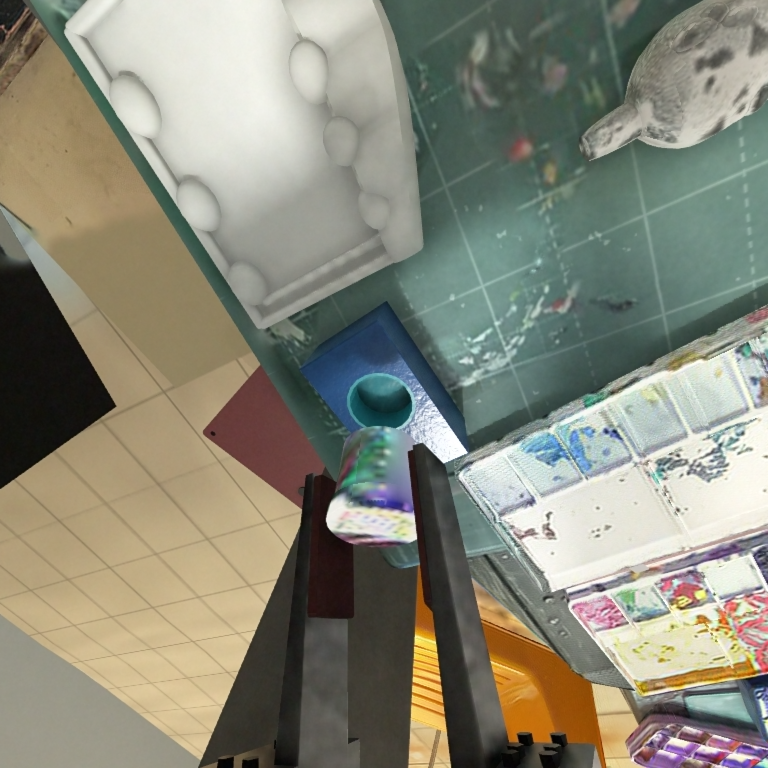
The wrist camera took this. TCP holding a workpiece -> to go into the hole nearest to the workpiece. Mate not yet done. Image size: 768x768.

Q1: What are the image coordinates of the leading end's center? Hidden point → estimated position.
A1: (380, 449)
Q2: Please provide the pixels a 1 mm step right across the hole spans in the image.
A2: 2.0
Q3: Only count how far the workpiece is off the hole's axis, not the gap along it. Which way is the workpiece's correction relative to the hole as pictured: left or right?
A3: Left
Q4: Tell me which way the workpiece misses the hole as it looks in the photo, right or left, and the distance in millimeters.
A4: Right, 4 millimeters
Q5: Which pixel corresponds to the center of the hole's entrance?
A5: (380, 404)
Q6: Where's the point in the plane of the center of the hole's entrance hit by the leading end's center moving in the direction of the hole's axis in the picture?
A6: (392, 394)
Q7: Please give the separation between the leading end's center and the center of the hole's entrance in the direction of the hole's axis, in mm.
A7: 44
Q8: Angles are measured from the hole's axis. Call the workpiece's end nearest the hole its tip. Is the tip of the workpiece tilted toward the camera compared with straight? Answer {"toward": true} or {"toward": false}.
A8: {"toward": true}
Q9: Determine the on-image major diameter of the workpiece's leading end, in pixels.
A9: 72
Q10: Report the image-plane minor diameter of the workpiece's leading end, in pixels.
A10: 43
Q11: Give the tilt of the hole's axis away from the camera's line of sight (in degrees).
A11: 31
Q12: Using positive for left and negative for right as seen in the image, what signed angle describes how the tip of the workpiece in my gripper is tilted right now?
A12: 9°
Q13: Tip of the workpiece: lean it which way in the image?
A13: Right
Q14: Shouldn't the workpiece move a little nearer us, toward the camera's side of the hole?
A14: No
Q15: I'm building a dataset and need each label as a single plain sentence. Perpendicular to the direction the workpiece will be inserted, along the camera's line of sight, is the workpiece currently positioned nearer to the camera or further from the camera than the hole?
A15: It is positioned nearer to the camera.
